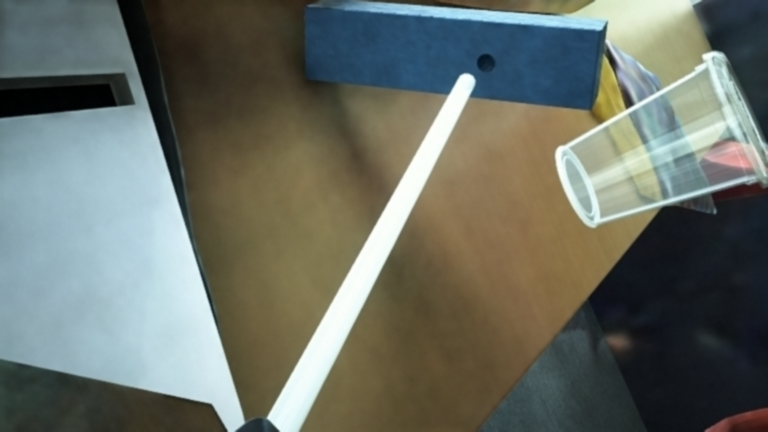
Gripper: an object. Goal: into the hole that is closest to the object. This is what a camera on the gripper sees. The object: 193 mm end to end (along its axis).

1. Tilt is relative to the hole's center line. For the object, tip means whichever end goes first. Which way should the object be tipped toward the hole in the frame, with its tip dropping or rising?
dropping
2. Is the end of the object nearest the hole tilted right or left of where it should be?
left
